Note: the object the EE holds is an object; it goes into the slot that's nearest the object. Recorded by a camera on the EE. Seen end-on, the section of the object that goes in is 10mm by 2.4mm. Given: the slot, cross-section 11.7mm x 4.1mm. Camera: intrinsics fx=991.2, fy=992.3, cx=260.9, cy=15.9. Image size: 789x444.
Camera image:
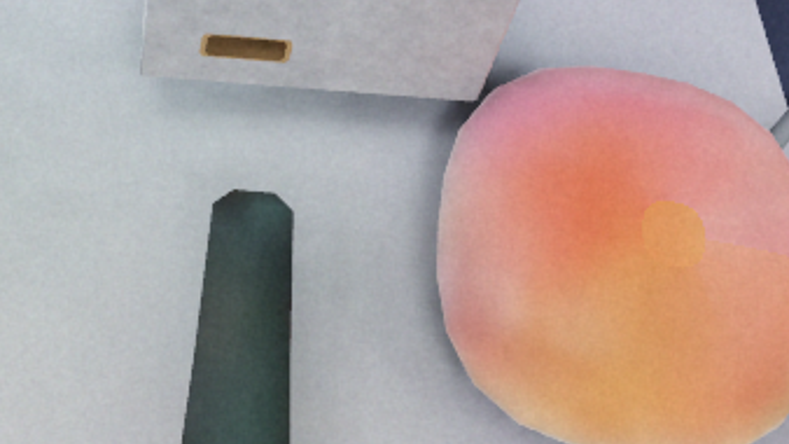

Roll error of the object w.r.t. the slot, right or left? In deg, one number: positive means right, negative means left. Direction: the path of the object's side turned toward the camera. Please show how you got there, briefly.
Across its leading end, its midline runs from (220, 194) to (286, 200)
Matched to the slot, that would run from (220, 192) to (286, 202)
So it's rolled about 4° left
So: -4
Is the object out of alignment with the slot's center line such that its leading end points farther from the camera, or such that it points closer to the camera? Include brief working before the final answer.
Leading end at (253, 197)
30 mm back along its center line: (239, 397)
If it were straight, that would be at (265, 430)
The difference has a component of 27.7 px closer to the camera
At about 4.73 px/mm, that's 27.7 / 4.73 = 5.9 mm
Its back end leans asin(5.9 / 30) = 11° that way, so its leading end points farther from the camera
So: farther
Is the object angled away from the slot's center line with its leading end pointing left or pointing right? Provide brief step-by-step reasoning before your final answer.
Leading end at (253, 197)
30 mm back along its center line: (239, 397)
If it were straight, that would be at (265, 430)
The difference has a component of 24.2 px left
At about 9.86 px/mm, that's 24.2 / 9.86 = 2.5 mm
Its back end leans asin(2.5 / 30) = 5° that way, so its leading end points right
So: right
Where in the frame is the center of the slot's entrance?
(246, 48)
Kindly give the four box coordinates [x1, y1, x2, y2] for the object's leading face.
[220, 188, 287, 206]
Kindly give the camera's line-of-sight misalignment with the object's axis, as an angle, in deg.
41
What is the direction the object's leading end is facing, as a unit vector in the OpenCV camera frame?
[0.04, -0.51, 0.86]
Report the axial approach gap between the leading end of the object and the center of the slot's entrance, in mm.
27.4
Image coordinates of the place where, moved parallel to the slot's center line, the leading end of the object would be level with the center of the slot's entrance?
(245, 47)
